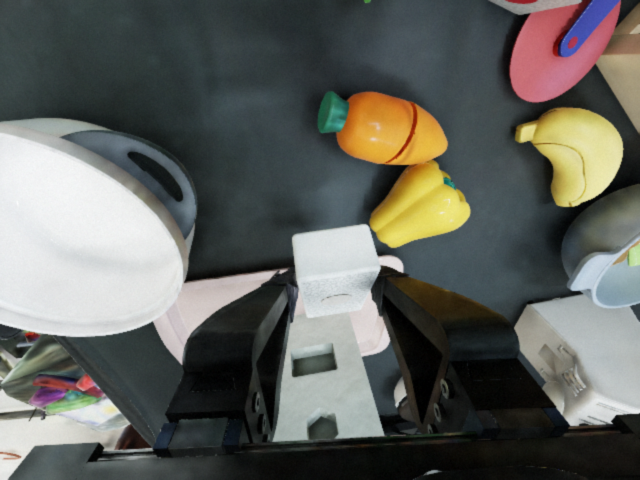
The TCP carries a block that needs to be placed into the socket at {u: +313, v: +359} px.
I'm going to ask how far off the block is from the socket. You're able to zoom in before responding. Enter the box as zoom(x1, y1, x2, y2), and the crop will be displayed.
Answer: zoom(230, 150, 530, 450)
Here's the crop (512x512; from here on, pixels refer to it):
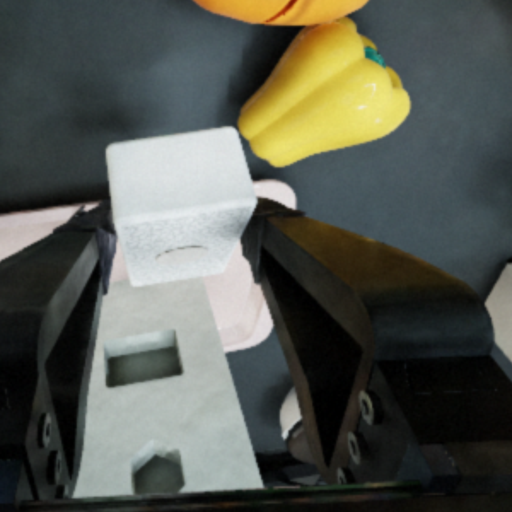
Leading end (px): (173,251)
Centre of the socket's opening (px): (142,357)
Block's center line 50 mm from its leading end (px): (175,202)
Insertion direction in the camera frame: [0.07, 0.81, 0.59]
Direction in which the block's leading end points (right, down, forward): [0.03, 0.48, 0.87]
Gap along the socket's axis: 72.5 mm
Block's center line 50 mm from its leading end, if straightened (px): (166,149)
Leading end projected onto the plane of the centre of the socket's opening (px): (179,350)
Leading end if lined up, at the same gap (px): (126,258)

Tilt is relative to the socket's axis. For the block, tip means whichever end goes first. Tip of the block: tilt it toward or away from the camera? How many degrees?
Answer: Toward, 25°

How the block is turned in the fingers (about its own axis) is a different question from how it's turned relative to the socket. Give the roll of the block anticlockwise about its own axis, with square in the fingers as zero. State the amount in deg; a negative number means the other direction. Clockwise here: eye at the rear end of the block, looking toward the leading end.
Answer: 6

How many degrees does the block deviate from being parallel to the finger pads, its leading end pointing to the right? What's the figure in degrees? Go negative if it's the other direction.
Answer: 1

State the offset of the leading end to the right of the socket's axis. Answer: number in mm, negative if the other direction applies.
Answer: 18.8

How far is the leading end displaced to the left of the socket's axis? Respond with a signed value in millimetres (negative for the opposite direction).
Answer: -18.8
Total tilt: 25 degrees
